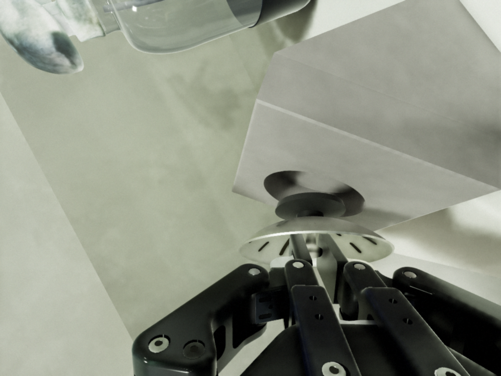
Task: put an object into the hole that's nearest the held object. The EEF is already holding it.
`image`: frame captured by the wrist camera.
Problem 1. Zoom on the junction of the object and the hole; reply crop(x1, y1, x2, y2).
crop(180, 100, 380, 300)
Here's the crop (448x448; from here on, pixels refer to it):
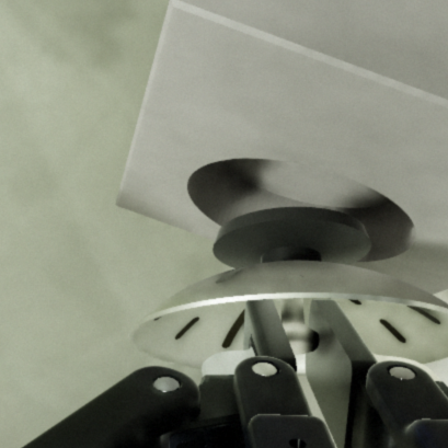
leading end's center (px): (289, 237)
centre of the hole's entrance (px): (295, 216)
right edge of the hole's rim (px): (412, 245)
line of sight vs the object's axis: 68°
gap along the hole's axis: 7 mm
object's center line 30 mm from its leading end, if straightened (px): (262, 343)
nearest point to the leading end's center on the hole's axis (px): (289, 238)
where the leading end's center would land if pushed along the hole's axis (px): (295, 214)
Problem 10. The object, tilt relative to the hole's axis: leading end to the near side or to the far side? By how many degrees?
far side, 2°
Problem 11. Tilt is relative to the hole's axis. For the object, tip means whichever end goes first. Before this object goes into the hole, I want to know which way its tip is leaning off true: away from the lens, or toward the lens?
Away from the lens
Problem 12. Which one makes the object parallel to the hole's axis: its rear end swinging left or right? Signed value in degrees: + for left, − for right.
16
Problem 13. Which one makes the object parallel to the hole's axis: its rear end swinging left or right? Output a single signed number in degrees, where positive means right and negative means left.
-16
